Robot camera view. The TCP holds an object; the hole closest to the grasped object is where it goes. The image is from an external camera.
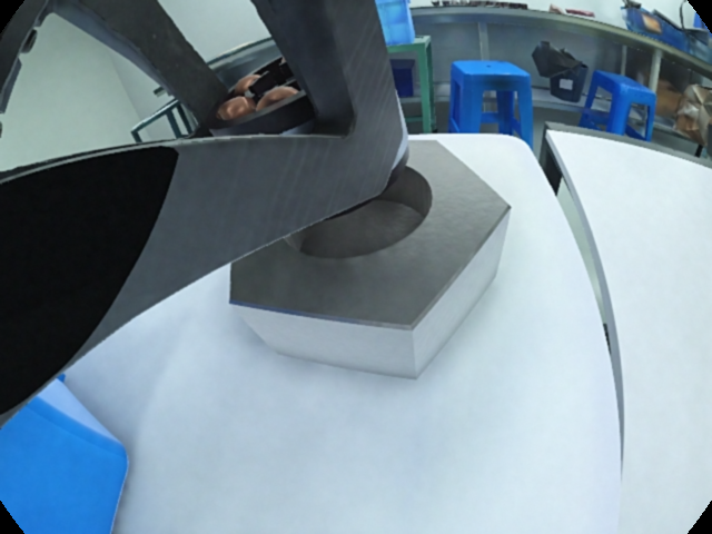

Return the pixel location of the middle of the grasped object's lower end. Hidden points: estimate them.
(333, 162)
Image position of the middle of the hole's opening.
(352, 199)
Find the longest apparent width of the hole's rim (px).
157 px
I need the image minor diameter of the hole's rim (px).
93 px
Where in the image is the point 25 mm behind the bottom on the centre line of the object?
(283, 66)
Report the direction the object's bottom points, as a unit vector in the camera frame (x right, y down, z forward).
[0.32, 0.49, 0.81]
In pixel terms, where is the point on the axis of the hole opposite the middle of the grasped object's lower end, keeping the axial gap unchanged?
(342, 162)
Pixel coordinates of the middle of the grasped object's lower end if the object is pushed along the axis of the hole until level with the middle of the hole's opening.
(344, 199)
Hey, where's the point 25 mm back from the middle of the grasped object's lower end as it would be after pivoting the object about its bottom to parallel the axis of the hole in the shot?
(302, 56)
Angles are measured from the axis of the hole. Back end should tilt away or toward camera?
away
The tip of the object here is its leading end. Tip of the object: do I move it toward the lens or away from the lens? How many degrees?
Toward the lens, 8°
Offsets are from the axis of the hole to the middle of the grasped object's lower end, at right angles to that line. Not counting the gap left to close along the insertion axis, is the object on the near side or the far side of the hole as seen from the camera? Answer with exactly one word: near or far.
far
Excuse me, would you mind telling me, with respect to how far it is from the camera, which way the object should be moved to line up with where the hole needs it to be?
Nearer the camera
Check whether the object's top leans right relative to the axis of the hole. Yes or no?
No
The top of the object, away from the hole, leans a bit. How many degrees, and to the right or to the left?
8° to the left
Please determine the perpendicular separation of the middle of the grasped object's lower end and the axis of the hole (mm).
2.3 mm
